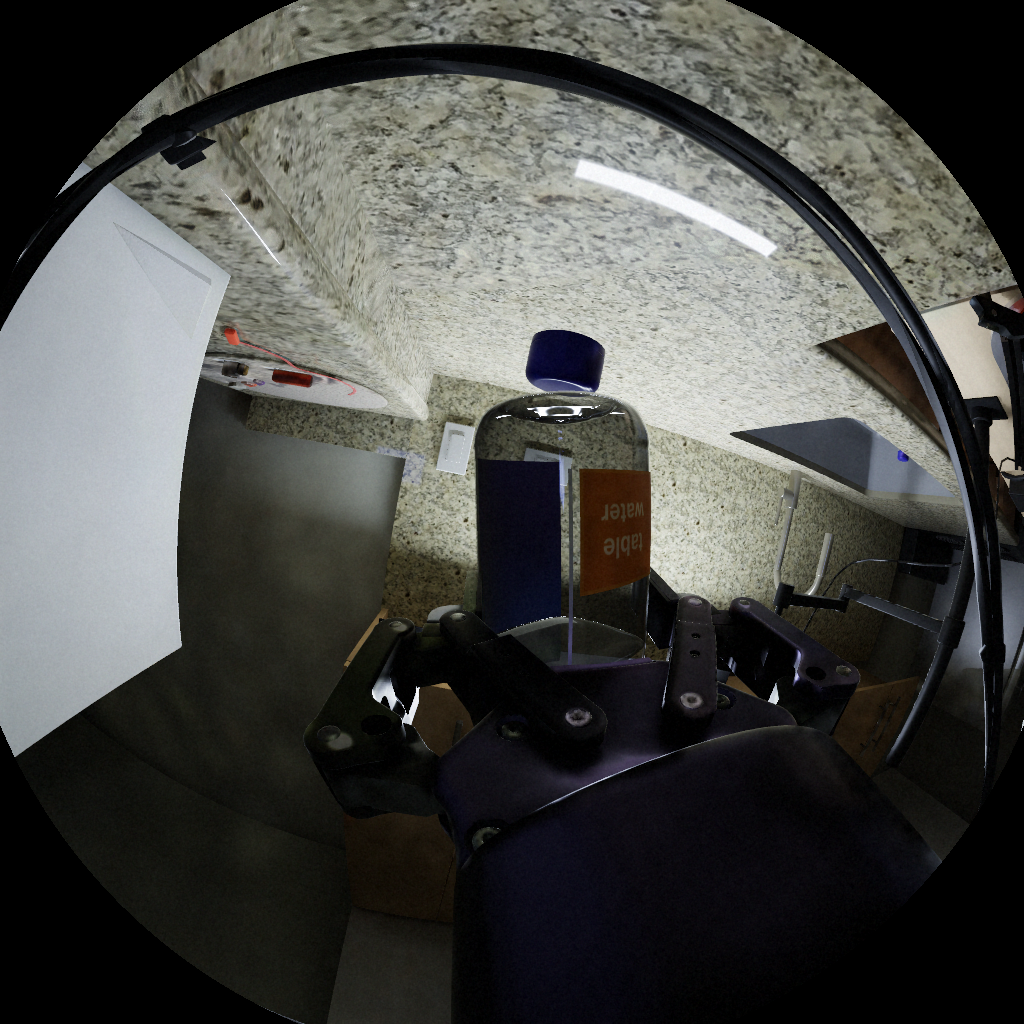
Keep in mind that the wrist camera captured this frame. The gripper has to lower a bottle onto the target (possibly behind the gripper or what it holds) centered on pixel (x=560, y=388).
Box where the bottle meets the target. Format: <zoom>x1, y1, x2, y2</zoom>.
<zoom>360, 250, 700, 590</zoom>
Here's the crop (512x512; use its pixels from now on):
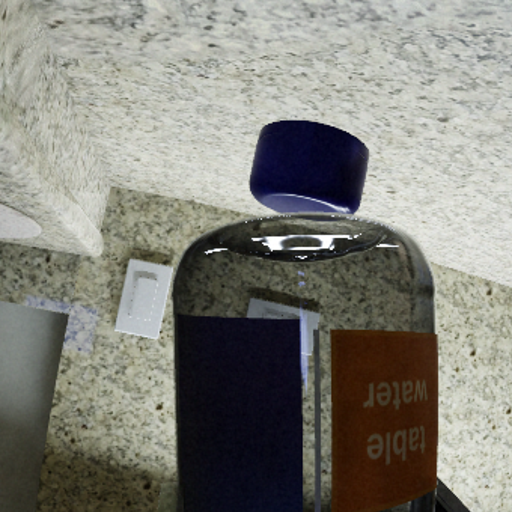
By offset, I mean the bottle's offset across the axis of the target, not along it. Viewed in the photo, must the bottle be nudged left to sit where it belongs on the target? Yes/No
Yes
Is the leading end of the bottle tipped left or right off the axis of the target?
left
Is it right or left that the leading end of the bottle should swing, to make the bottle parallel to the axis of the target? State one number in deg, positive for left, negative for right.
-13.2
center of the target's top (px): (301, 209)
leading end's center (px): (302, 234)
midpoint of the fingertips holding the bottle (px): (296, 502)
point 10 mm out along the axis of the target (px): (294, 244)
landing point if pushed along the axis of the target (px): (307, 210)
